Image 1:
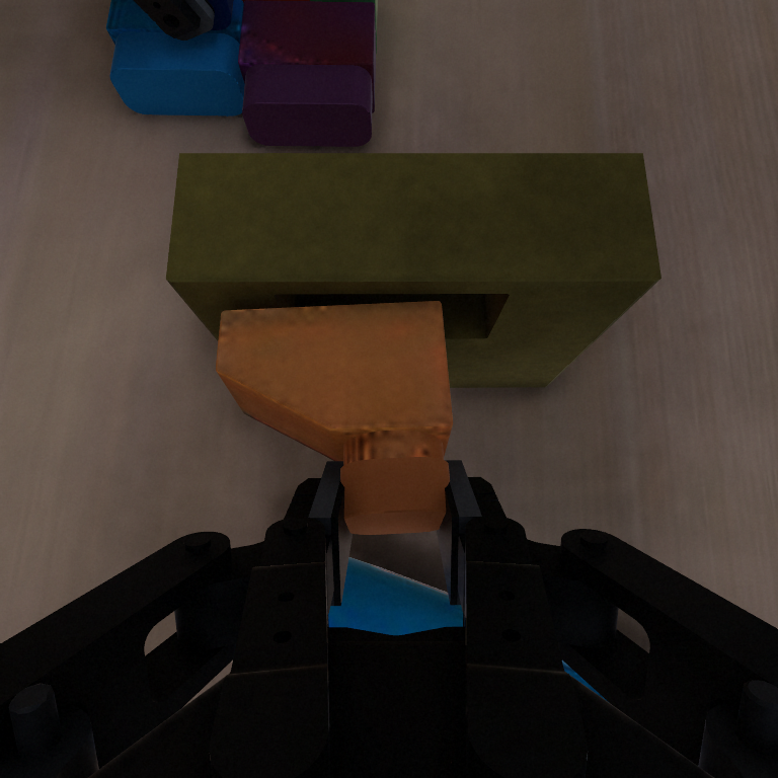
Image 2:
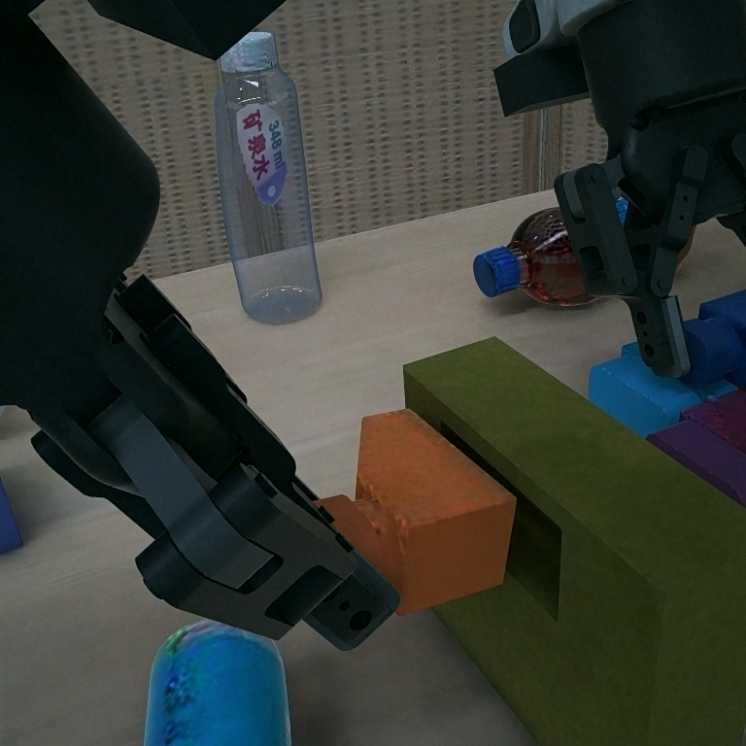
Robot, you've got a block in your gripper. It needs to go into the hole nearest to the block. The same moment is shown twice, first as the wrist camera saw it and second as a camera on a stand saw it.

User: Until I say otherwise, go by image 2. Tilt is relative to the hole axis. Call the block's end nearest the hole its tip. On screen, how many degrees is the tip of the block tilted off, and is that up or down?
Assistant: 5.4°, down
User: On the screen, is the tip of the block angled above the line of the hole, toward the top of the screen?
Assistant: No
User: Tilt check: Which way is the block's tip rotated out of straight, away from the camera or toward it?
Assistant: The tip is rotated 8.4° away from the camera.
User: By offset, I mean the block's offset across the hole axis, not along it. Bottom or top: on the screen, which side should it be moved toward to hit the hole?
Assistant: bottom
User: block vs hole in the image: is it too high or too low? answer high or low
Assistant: high
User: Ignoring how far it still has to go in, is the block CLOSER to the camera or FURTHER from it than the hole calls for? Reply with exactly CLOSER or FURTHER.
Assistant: FURTHER
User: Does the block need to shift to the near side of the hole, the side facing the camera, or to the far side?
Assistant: near
